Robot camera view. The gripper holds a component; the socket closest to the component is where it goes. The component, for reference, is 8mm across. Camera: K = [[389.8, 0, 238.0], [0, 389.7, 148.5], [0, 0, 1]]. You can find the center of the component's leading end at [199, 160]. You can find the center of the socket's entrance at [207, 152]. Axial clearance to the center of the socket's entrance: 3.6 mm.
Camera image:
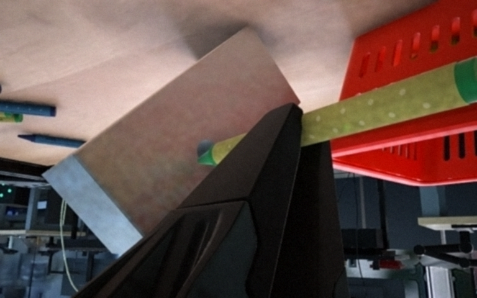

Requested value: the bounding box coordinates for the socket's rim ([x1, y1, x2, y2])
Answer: [196, 139, 218, 164]
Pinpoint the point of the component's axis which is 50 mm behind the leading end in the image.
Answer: [303, 130]
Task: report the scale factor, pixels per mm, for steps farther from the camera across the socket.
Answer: 2.2
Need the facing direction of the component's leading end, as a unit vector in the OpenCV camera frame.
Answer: [-0.61, 0.18, 0.77]
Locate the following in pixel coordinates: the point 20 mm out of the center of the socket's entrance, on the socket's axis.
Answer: [239, 141]
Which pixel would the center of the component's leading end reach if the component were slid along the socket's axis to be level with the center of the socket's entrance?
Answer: [194, 162]
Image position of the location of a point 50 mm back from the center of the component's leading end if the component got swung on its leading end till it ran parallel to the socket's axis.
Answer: [301, 129]
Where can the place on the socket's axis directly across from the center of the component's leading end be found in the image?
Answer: [212, 150]
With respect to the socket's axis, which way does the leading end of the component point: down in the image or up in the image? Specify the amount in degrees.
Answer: 0°
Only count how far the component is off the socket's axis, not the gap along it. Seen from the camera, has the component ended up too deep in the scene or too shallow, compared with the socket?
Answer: Too shallow
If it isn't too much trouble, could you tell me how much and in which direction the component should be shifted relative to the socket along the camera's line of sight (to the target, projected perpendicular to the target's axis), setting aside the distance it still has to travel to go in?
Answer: 7.0 mm away from the camera
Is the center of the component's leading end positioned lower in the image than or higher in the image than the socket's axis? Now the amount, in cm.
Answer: lower, 0.21 cm
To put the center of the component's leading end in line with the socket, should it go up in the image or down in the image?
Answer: up
